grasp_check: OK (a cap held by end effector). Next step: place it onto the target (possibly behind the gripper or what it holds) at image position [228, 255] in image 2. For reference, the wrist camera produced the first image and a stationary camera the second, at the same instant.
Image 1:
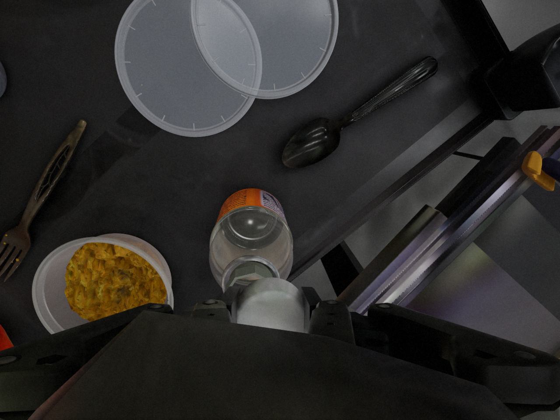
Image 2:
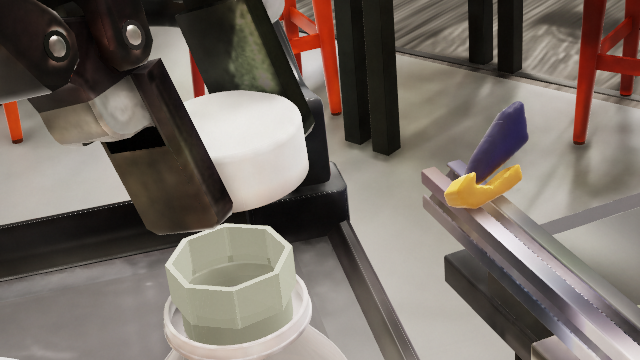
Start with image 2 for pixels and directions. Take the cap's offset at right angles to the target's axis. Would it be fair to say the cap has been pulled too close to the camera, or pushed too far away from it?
pushed
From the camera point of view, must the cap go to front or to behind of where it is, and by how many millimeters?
To front, 9.5 mm
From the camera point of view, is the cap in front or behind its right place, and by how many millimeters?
Behind, 9.5 mm
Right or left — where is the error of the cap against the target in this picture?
Right
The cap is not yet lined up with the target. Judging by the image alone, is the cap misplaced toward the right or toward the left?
Toward the right
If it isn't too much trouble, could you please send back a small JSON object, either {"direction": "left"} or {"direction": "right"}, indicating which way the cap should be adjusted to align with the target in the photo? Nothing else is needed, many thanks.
{"direction": "left"}
